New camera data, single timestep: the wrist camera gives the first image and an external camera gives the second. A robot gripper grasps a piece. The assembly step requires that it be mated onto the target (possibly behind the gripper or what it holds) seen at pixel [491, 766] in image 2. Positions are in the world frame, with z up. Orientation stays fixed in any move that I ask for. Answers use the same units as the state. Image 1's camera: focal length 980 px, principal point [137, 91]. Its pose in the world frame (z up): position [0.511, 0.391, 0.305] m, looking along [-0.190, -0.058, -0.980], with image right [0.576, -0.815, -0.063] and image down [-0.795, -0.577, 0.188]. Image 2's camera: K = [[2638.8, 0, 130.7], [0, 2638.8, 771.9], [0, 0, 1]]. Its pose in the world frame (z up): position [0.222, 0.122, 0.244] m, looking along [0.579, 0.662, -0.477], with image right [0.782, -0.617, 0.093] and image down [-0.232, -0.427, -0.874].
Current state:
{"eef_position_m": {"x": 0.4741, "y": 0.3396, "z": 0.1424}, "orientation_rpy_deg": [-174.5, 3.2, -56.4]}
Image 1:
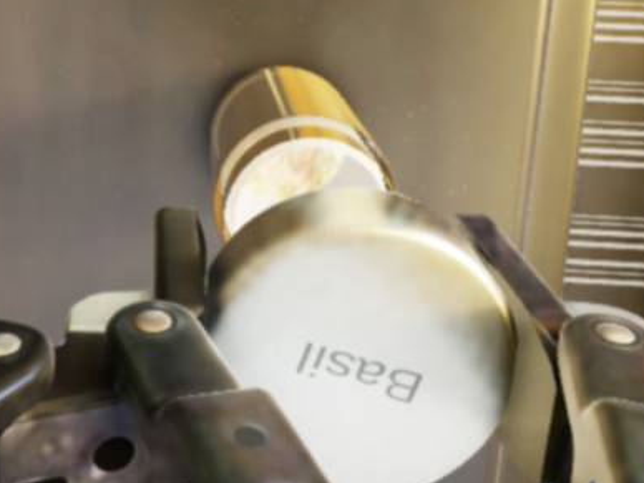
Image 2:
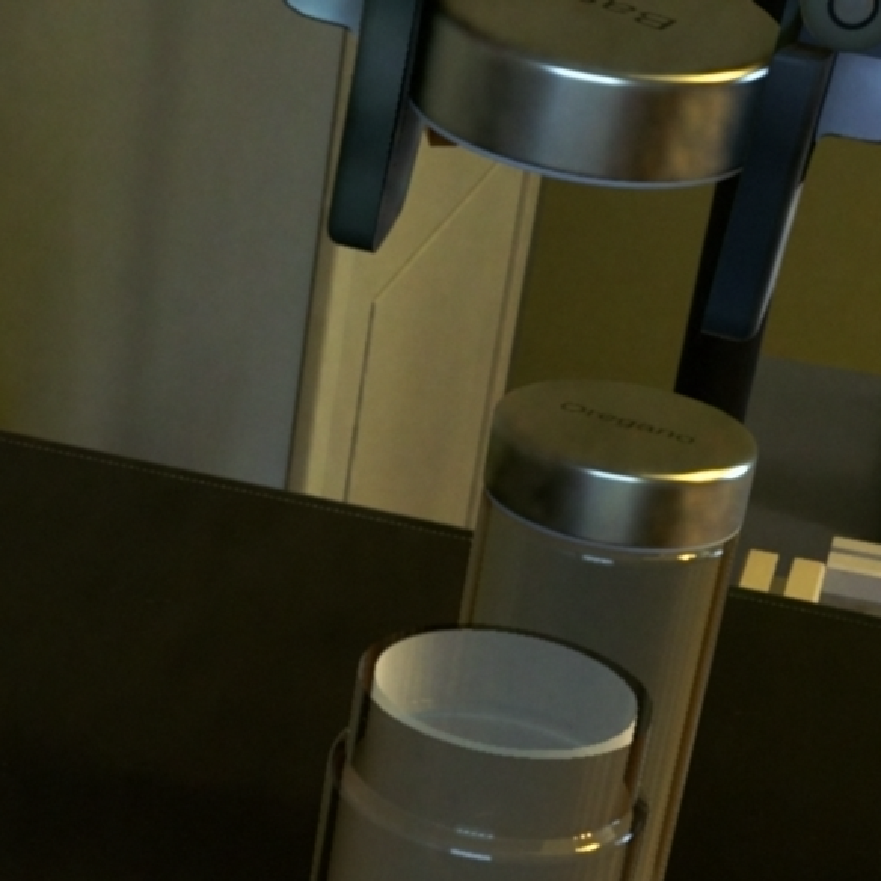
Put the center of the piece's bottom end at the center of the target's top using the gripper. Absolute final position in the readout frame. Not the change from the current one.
{"x": 0.4688, "y": 0.3310, "z": 0.0562}
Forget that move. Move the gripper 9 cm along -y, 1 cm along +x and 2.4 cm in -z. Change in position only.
{"x": 0.0100, "y": -0.0900, "z": -0.0240}
